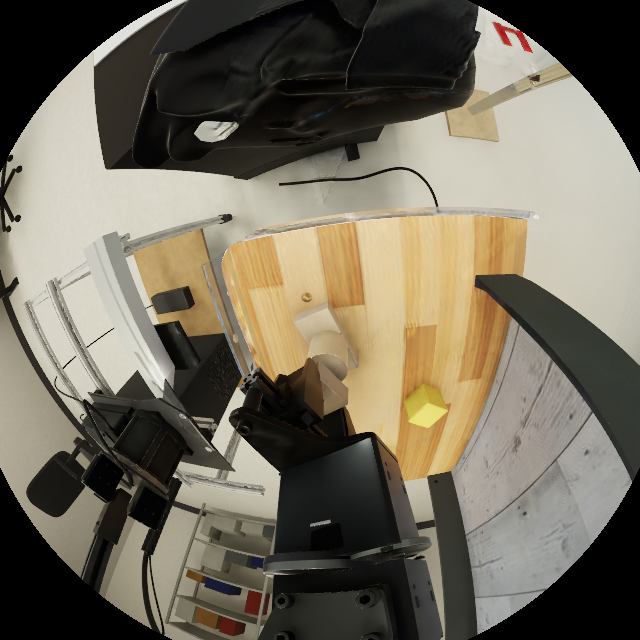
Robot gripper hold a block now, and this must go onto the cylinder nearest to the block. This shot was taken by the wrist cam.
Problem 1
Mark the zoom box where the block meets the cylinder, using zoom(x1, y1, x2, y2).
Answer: zoom(260, 330, 360, 430)
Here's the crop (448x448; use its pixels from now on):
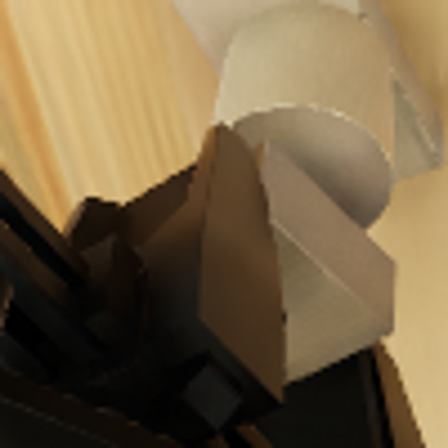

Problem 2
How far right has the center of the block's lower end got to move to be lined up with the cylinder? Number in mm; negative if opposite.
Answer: +5.2

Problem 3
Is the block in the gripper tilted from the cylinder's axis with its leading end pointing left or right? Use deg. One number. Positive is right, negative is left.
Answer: +2

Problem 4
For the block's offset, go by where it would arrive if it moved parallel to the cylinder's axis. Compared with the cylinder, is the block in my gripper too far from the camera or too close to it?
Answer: It's too far from the camera.

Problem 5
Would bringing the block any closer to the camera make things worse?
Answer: No
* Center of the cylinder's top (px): (298, 182)
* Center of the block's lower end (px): (255, 247)
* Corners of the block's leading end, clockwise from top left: (113, 228), (268, 134), (400, 263), (245, 341)
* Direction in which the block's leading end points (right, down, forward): [0.11, -0.47, 0.88]
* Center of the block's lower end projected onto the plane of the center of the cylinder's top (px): (262, 199)
